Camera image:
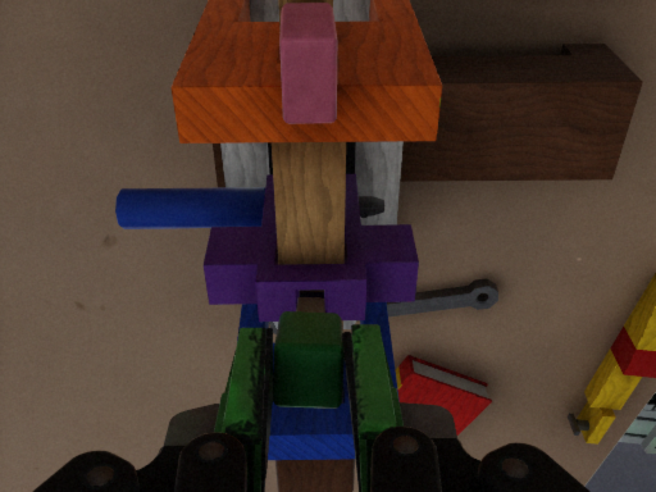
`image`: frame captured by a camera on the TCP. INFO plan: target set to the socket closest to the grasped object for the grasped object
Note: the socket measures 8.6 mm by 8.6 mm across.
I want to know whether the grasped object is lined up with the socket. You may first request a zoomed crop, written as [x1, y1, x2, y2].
[230, 210, 470, 450]
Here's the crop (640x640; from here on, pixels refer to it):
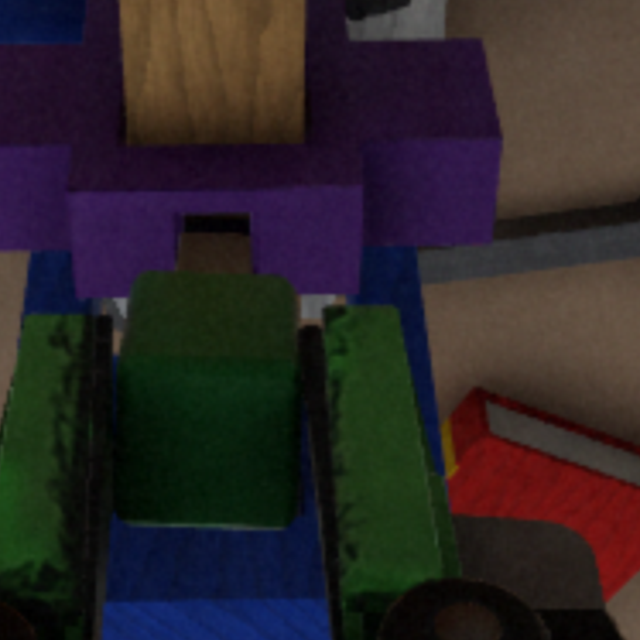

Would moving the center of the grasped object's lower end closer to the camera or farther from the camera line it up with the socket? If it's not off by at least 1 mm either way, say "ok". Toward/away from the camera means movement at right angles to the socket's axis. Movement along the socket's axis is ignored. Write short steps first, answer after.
Leading end at (214, 254), socket at (216, 244)
Gap along the axis ≈ 13.2 mm
Pushed straight in, it lands at (214, 179)
Its miss has a component of 65.0 px closer to the camera
Scale that way ≈ 6.2 px/mm
Offset = 65.0 / 6.2 = 10.5 mm
Answer: farther

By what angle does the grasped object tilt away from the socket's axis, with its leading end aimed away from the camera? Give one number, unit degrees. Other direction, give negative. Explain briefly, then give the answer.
If it were straight, the grasped object would be seen about 42° from end-on
It's seen about 19° from end-on
Its rear end leans 42 - 19 = 23° closer to the camera, so its leading end points farther from the camera
Answer: 23

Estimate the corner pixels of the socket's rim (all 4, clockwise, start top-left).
(177, 216), (254, 215), (254, 271), (179, 272)

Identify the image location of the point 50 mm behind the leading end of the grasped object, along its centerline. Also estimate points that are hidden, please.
(207, 439)

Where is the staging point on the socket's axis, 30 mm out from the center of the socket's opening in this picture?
(215, 428)

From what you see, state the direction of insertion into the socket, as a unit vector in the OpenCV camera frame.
[-0.02, -0.60, 0.80]

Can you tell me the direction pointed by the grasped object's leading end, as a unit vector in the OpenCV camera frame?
[-0.01, -0.23, 0.97]

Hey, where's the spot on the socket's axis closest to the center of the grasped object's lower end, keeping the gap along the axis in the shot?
(216, 320)

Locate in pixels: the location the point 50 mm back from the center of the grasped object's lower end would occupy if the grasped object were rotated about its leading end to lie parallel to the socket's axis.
(212, 626)
